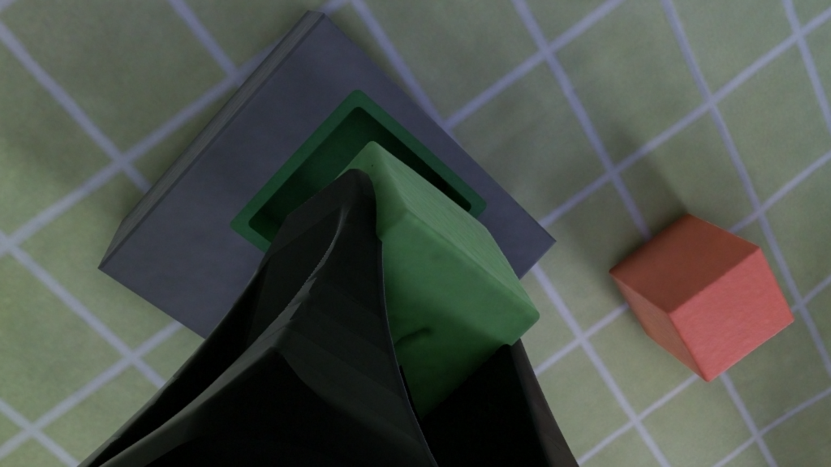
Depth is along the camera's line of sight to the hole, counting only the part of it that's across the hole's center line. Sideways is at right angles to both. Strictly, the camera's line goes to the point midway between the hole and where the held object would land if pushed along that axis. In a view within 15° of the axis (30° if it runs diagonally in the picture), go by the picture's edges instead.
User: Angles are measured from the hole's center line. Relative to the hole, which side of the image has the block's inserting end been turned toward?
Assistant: Right
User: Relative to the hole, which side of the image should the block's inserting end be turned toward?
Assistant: Left
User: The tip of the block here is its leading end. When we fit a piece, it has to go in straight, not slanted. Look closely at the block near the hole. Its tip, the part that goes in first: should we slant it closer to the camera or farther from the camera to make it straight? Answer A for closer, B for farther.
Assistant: B
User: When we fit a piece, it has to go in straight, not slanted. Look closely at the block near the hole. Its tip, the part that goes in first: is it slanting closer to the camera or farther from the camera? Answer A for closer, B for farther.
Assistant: A
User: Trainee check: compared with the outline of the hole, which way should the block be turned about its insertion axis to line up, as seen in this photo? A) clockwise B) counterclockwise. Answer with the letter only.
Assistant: A
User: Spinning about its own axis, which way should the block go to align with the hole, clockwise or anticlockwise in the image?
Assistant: It should go clockwise.
